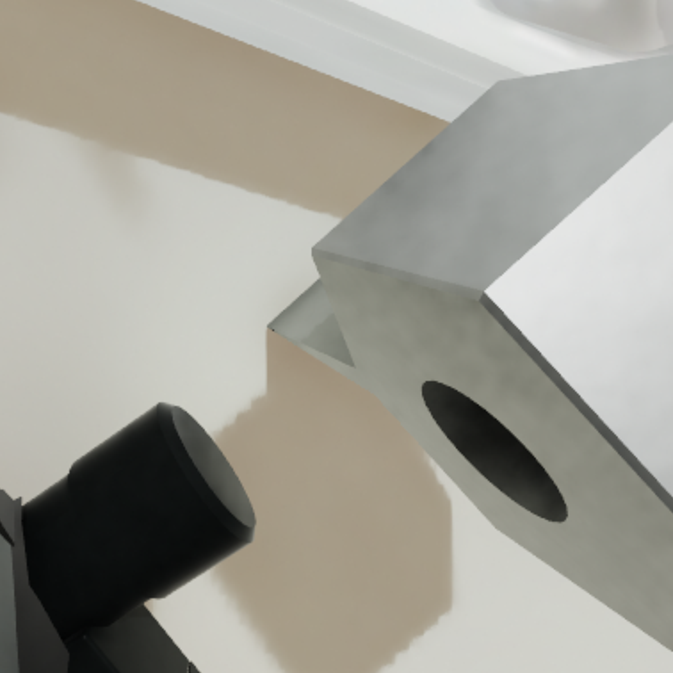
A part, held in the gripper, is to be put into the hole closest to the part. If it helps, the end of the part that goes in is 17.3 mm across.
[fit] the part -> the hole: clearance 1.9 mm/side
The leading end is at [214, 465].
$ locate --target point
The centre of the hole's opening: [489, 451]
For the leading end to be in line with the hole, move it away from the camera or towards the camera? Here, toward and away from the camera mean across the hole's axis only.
Away
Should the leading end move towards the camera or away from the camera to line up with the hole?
Away
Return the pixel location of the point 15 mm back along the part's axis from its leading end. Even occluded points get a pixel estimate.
[101, 541]
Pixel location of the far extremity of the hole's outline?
[466, 459]
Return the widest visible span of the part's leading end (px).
168
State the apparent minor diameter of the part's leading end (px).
35
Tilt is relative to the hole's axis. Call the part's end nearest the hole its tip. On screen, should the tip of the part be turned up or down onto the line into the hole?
up
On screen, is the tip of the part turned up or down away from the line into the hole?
down
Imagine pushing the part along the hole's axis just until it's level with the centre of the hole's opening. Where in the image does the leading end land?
[385, 312]
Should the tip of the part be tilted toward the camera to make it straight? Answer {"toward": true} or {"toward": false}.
{"toward": false}
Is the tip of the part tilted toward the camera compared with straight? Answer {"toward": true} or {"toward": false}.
{"toward": true}
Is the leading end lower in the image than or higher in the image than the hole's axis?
Higher
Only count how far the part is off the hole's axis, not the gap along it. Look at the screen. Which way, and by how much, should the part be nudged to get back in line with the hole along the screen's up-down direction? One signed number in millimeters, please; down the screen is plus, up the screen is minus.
+18.5 mm
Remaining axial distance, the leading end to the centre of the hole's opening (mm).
23.8 mm
